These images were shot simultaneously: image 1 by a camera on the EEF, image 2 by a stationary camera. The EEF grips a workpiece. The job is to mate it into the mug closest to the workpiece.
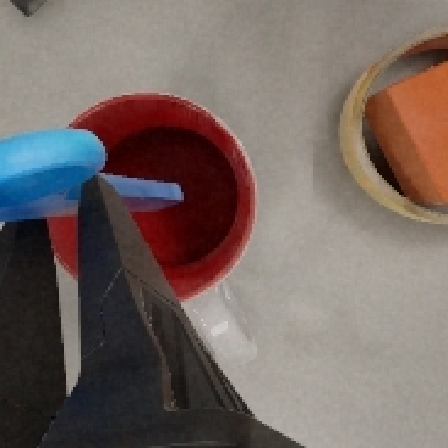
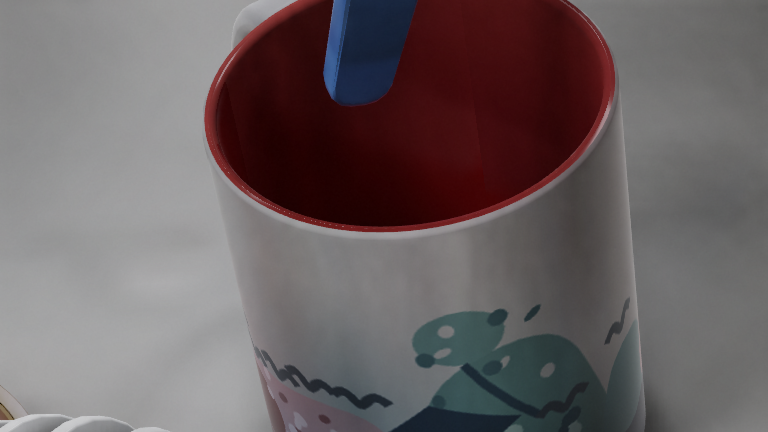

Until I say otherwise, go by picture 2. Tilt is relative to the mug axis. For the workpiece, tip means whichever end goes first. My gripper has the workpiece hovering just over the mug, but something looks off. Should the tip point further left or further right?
Further right.
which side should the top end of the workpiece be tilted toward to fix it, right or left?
left
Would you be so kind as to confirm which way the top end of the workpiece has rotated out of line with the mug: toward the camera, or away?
Toward
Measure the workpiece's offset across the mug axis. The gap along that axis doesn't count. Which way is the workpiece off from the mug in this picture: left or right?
left
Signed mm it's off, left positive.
10.9 mm
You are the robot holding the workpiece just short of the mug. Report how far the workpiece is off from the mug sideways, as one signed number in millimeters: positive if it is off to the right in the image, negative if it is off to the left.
-10.9 mm
